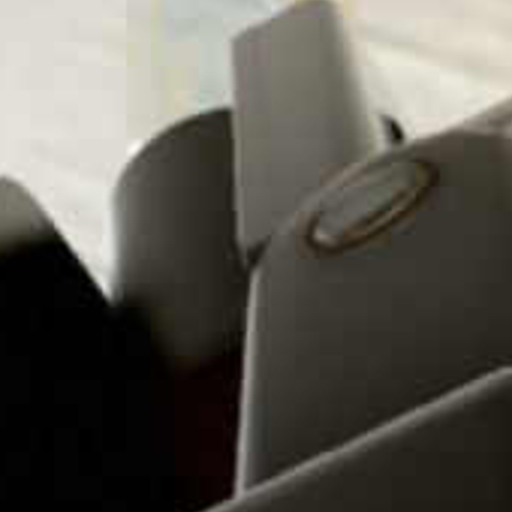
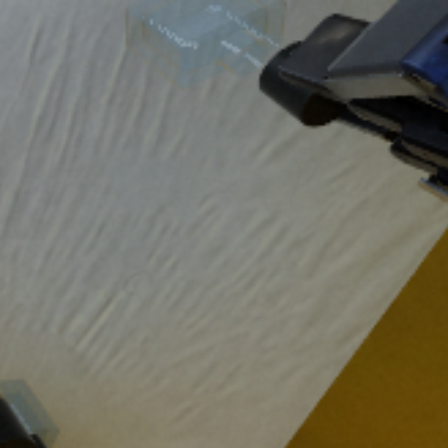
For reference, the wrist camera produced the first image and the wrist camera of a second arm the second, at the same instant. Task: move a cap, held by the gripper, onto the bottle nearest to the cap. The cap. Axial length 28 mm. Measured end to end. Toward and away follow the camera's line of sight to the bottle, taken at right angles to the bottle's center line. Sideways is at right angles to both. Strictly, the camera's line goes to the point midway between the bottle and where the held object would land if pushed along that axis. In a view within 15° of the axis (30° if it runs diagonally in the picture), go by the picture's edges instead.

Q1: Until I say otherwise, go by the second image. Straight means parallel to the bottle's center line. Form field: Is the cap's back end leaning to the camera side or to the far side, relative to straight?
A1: The back end leans 2° to the far side.
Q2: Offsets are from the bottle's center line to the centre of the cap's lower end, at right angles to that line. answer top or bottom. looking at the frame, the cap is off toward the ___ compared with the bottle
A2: top
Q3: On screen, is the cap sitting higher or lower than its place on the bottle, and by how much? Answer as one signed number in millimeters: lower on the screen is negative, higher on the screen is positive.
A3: +3.8 mm
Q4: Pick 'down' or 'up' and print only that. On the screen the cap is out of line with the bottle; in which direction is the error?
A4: up
